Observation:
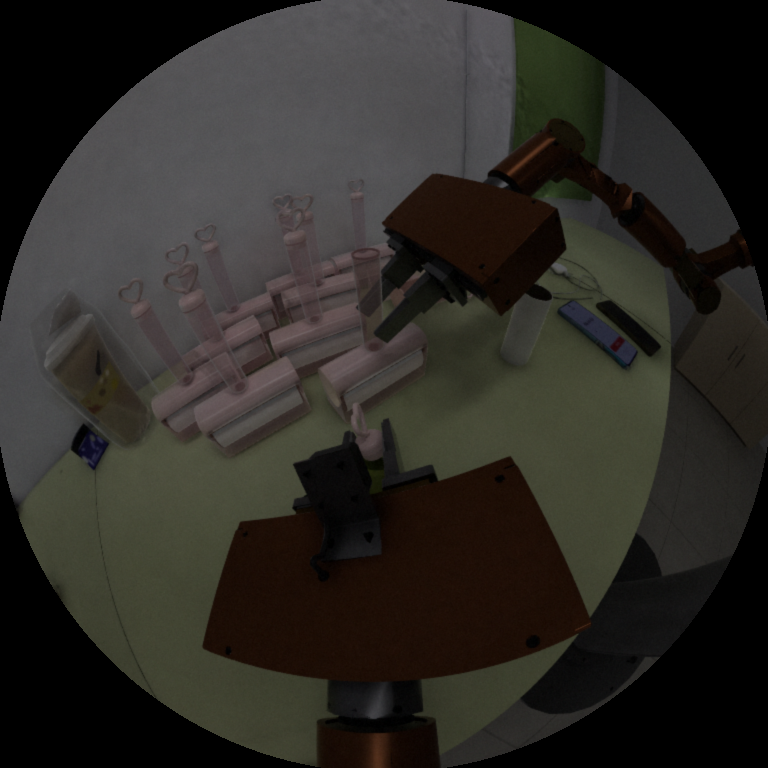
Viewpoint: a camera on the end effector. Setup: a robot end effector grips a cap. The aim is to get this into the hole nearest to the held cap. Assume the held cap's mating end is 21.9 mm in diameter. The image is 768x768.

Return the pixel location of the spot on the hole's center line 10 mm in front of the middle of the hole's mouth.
(376, 451)
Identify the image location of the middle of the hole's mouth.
(376, 463)
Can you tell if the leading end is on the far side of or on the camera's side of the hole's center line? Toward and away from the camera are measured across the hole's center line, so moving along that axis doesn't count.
camera's side
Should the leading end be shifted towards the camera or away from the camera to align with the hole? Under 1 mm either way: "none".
away
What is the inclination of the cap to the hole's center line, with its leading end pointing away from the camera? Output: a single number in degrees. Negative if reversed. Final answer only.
17
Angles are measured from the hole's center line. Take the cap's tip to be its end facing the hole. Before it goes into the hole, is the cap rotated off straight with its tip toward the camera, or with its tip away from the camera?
It's rotated with its tip away from the camera.
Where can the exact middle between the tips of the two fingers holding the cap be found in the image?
(370, 433)
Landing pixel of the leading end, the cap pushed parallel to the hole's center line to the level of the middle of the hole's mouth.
(374, 465)
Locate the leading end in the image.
(374, 451)
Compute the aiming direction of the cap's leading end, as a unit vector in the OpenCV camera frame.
[0.35, 0.83, 0.43]
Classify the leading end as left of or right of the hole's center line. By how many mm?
left, 1.0 mm
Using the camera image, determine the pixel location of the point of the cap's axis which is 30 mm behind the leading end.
(358, 421)
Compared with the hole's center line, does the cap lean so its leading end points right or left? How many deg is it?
right, 22 degrees
